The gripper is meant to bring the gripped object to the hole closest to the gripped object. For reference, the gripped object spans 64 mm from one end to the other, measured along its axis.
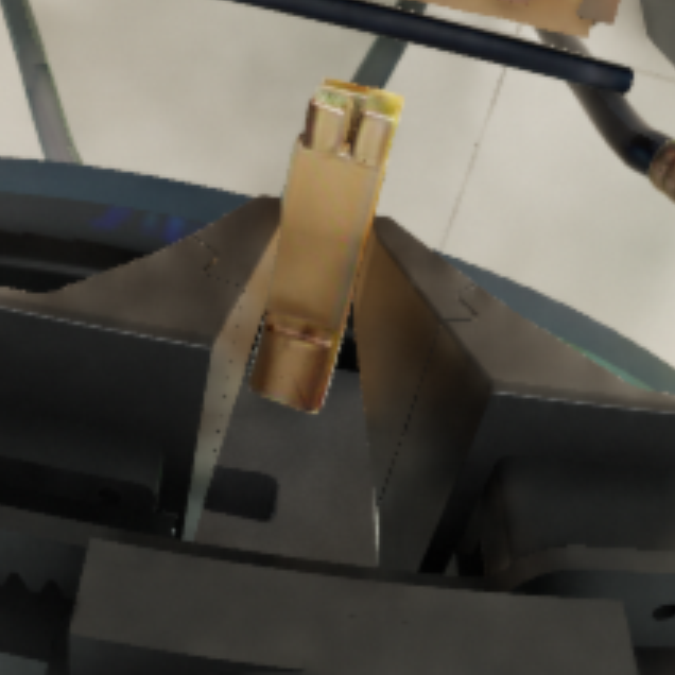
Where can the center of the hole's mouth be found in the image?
x=235, y=492

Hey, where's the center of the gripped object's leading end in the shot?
x=287, y=390

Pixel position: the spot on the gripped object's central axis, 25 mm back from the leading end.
x=311, y=289

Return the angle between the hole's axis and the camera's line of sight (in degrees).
46

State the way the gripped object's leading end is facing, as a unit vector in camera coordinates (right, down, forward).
[-0.22, 0.86, 0.46]

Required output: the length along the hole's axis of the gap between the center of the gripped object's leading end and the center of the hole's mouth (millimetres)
31.2

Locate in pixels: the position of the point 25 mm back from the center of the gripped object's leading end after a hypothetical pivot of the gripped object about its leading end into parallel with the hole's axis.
x=313, y=283

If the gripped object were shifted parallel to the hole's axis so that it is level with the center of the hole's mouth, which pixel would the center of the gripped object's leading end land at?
x=261, y=503

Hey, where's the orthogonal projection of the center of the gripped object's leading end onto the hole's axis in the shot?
x=259, y=379

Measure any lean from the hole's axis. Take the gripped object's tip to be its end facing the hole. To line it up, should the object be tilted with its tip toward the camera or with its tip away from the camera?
Tilt it 5° with its tip toward the camera.

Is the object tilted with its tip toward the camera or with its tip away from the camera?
It's tilted 5° with its tip away from the camera.

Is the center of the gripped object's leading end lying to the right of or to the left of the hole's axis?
right

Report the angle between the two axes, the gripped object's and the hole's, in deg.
5
